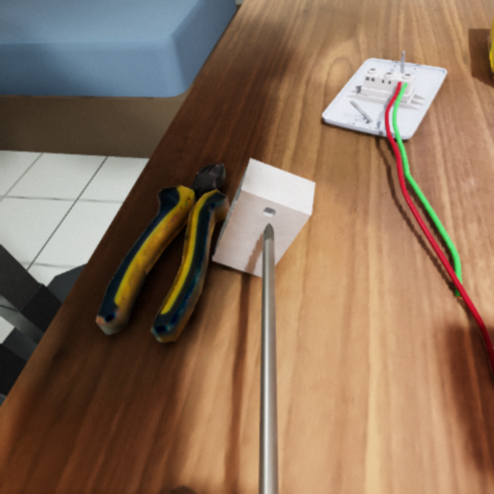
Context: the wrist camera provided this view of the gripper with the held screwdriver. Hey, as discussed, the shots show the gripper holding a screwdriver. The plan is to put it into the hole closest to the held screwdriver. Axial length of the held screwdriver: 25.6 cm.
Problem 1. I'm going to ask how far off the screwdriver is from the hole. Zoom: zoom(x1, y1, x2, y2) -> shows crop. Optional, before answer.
zoom(220, 180, 320, 280)
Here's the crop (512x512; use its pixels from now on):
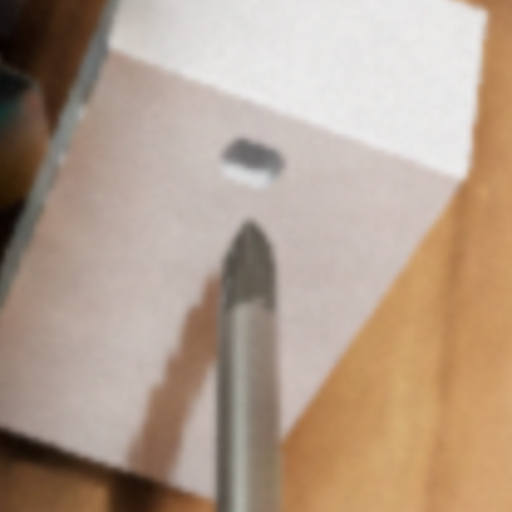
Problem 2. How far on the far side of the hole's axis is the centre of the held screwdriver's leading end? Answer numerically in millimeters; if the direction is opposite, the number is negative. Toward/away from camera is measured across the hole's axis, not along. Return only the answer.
5
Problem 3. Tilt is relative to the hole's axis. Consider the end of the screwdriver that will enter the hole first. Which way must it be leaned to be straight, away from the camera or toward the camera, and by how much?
Toward the camera, 8°
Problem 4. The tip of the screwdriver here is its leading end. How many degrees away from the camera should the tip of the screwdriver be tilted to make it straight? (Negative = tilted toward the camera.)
-8°
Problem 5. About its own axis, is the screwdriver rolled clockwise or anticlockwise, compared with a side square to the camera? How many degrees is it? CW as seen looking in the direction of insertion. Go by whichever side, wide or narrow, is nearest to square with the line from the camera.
Can't tell exactly from this view: somewhere between 46° clockwise and 14° clockwise. A closer look or another angle would help.
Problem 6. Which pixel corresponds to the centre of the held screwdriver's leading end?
[248, 222]
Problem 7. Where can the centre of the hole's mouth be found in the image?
[251, 164]
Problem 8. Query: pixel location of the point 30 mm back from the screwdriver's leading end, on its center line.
[247, 443]
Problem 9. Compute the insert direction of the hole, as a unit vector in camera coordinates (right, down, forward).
[0.19, -0.77, 0.60]
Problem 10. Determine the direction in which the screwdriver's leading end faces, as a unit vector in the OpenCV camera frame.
[0.04, -0.71, 0.71]
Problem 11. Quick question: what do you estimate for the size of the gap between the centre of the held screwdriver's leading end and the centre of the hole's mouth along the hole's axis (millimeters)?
3 mm
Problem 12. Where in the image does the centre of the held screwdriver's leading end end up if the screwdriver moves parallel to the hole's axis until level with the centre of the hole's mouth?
[253, 200]
